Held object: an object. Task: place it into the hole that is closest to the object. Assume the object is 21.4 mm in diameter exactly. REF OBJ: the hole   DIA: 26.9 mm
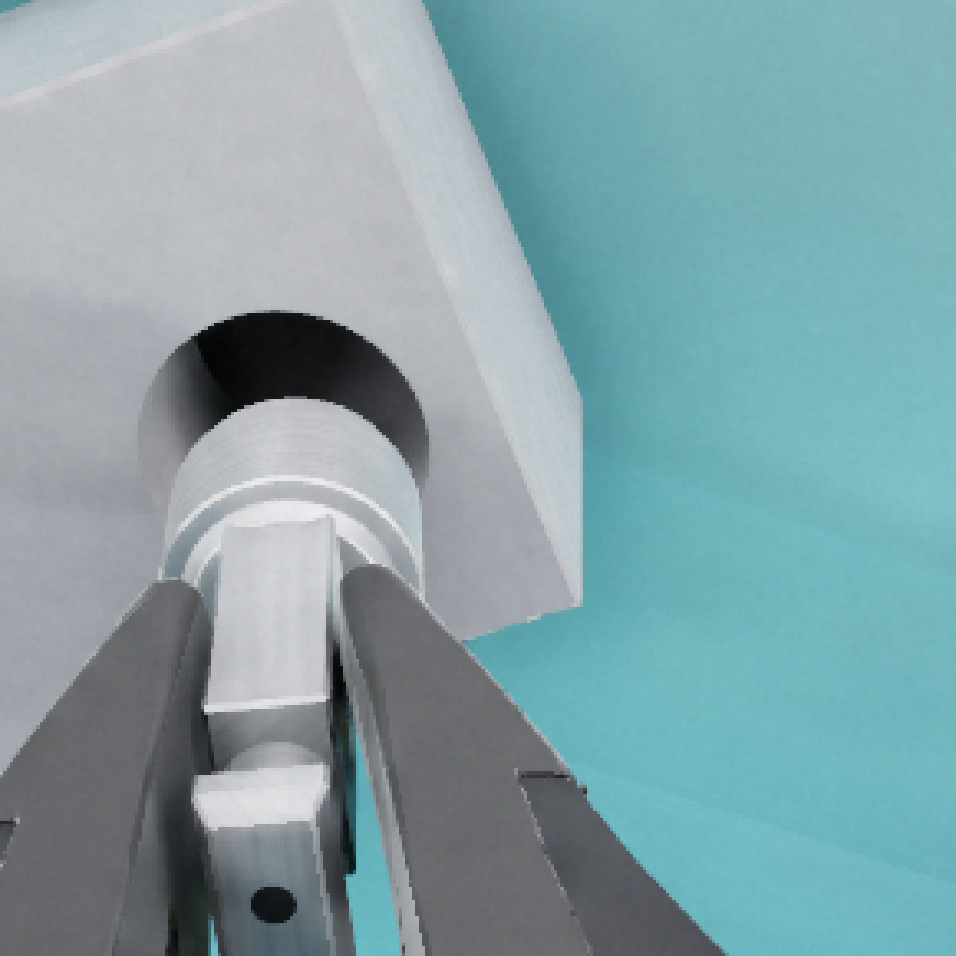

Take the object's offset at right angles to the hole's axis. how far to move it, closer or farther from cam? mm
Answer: farther, 1.8 mm
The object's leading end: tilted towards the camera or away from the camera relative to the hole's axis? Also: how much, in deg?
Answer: towards, 1.4°
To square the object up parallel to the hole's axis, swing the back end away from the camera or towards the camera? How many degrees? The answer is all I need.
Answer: towards, 1.4°
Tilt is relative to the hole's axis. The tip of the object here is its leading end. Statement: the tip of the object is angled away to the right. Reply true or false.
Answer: false
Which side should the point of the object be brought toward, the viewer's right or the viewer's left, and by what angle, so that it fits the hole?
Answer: The viewer's right, 5.3°
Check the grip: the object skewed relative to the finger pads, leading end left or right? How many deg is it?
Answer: right, 1.4°
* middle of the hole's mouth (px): (282, 448)
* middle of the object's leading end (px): (295, 499)
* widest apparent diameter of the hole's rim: 295 px
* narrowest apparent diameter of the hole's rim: 266 px
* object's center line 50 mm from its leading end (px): (276, 849)
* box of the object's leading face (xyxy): [178, 392, 414, 602]
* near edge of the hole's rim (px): (317, 316)
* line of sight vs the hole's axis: 25.1°
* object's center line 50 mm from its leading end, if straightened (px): (214, 818)
